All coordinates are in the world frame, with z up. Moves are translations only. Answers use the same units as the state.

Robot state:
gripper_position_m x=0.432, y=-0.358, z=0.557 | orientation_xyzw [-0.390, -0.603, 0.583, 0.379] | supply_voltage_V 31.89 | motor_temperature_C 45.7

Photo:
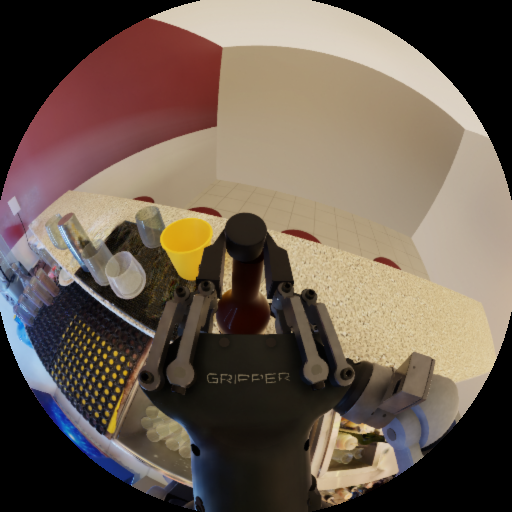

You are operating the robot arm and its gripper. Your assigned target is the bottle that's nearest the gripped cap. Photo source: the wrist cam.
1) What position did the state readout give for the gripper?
x=0.432, y=-0.358, z=0.557
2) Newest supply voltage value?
31.89 V
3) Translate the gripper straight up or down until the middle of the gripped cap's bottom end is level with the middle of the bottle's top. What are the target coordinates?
x=0.432, y=-0.358, z=0.552
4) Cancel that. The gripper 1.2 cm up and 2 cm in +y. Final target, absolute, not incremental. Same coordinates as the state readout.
x=0.432, y=-0.338, z=0.569
